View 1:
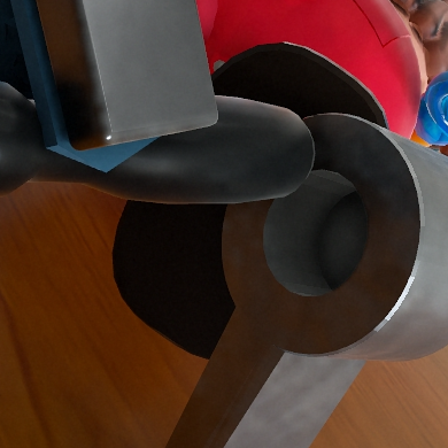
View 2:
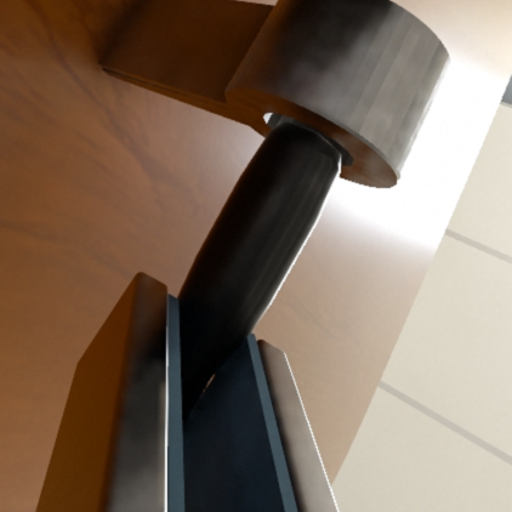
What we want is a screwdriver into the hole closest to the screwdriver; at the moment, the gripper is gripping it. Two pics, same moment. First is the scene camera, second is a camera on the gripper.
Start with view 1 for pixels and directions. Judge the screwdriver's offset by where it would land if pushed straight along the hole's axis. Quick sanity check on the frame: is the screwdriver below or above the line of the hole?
Above
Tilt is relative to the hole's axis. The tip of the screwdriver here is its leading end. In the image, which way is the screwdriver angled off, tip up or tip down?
Tip up
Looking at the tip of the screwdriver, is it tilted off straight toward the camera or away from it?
Away
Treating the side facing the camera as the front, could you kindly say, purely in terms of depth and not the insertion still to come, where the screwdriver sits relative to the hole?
Behind it
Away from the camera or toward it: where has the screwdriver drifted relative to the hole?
Away from it
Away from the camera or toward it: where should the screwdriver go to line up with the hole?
Toward it
